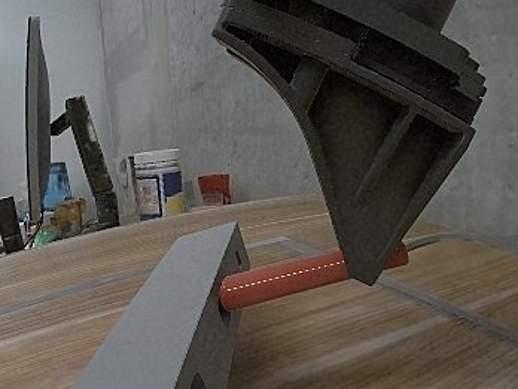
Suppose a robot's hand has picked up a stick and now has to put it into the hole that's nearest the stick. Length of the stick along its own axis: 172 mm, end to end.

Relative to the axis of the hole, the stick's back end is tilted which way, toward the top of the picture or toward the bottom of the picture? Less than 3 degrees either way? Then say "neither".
neither
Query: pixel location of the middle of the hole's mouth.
x=224, y=309
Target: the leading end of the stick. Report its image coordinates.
x=222, y=295
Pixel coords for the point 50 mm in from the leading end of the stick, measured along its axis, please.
x=327, y=270
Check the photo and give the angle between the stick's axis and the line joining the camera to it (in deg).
77 degrees
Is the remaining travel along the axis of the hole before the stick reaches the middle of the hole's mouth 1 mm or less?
Yes
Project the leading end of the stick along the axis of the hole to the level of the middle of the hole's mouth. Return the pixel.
x=221, y=295
